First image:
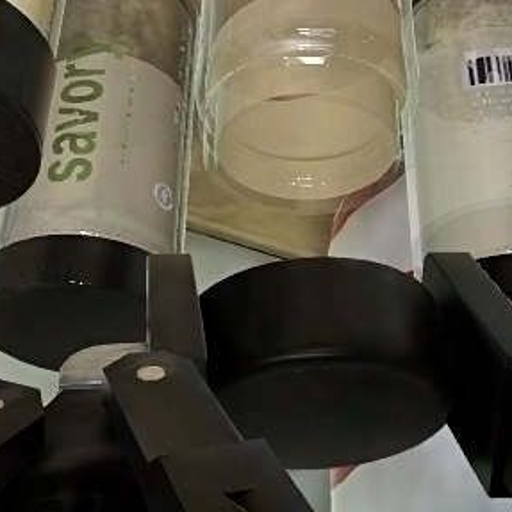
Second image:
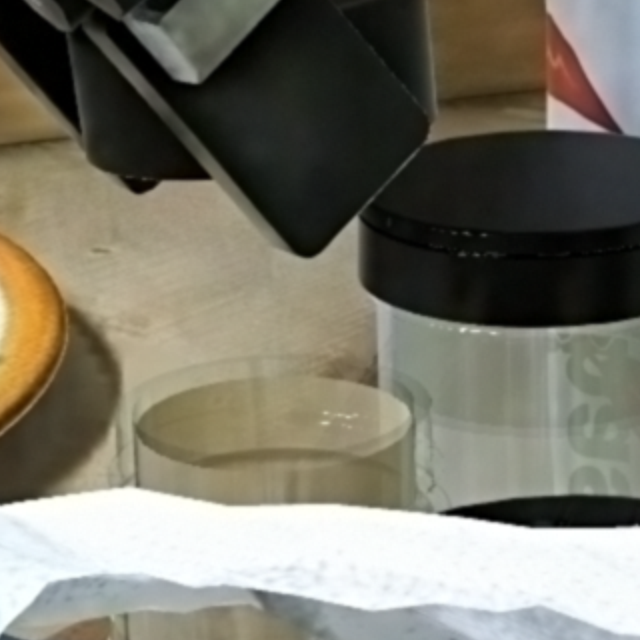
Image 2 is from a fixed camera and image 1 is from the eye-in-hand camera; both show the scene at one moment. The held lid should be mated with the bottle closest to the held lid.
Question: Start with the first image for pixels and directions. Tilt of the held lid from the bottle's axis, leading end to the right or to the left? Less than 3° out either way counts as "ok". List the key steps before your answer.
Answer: Leading end at [307, 324]
10 mm back along its center line: [314, 380]
If it were straight, that would be at [308, 382]
The difference has a component of 5.8 px to the right
At about 6.51 px/mm, that's 5.8 / 6.51 = 0.9 mm
Its back end leans asin(0.9 / 10) = 5° that way, so its leading end points to the left
Answer: Left

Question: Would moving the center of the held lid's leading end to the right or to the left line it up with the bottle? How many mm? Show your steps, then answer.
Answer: Leading end at [307, 324], bottle at [306, 159]
Gap along the axis ≈ 33.1 mm
Pushed straight on, it lands at [306, 158]
Its miss has a component of 0.0 px to the right
Scale that way ≈ 5.63 px/mm
Offset = 0.0 / 5.63 = 0.0 mm
Answer: 0.0 mm

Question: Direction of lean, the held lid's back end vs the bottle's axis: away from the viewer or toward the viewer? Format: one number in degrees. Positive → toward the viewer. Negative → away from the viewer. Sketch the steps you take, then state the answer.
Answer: Leading end at [307, 324]
10 mm back along its center line: [314, 380]
If it were straight, that would be at [308, 382]
The difference has a component of 1.1 px toward the viewer
At about 2.65 px/mm, that's 1.1 / 2.65 = 0.4 mm
Its back end leans asin(0.4 / 10) = 2° that way, so its leading end points away from the viewer
Answer: 2
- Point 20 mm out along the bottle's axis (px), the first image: [307, 254]
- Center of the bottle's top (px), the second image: [273, 406]
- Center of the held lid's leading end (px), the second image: [261, 135]
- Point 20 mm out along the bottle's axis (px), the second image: [267, 243]
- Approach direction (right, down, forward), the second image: [0.04, 0.96, 0.28]
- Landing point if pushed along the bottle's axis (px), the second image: [272, 406]
